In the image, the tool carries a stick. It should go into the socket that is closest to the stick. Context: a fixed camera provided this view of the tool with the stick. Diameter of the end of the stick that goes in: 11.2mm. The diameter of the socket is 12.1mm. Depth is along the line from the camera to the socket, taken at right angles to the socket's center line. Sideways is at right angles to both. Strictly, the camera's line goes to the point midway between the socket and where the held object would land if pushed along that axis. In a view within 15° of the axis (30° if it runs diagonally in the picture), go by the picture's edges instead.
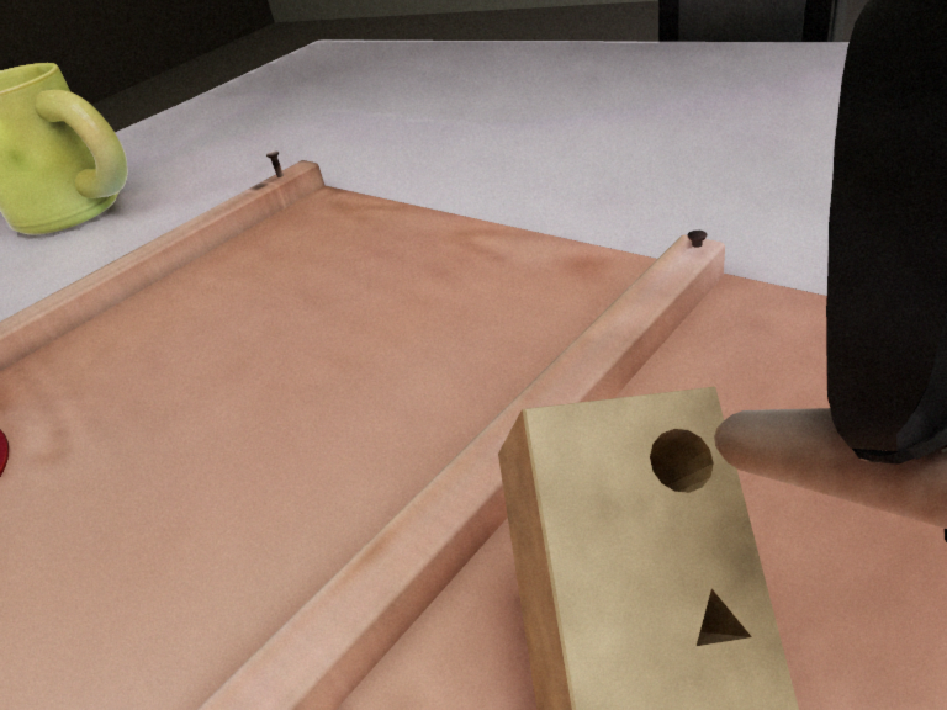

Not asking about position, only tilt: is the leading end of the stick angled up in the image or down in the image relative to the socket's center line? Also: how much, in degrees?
16 degrees up
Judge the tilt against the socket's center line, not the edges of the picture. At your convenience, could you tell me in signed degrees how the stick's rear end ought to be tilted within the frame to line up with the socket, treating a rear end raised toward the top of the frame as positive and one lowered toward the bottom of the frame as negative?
+16°
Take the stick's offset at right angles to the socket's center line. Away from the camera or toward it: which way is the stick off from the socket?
toward
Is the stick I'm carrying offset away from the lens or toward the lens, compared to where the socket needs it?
It's offset toward the lens.
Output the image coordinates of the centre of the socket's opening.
(681, 460)
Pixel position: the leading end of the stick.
(734, 438)
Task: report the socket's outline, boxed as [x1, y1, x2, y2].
[649, 428, 713, 492]
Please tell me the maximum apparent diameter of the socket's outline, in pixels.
67
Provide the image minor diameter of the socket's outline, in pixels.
59
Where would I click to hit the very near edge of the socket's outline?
(654, 474)
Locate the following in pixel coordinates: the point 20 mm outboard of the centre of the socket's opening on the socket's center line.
(725, 436)
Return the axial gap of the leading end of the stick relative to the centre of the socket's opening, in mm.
26
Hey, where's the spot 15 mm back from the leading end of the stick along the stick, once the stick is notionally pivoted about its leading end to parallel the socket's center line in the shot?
(782, 414)
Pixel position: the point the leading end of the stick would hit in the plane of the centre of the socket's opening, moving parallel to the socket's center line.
(674, 469)
